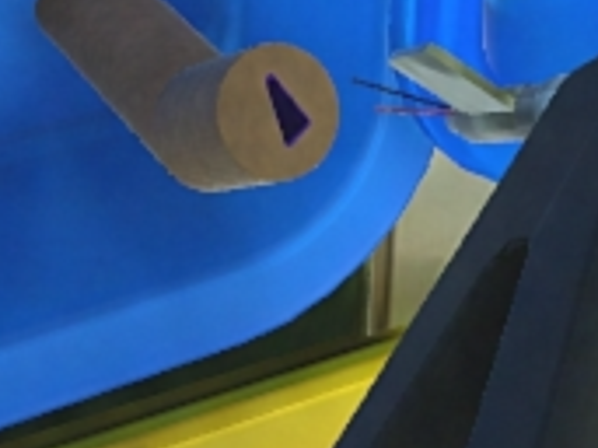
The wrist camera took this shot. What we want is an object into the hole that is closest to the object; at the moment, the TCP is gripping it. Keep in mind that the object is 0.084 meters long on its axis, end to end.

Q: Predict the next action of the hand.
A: Tilt the object's rear end 12.8° farther from the camera, pivoting on its leading end. Shift the object 3 mm farther from the camera. Then push it straight in.
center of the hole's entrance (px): [279, 110]
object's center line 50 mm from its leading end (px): [537, 66]
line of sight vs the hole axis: 25.3°
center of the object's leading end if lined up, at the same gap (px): [386, 85]
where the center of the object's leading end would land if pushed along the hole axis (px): [258, 119]
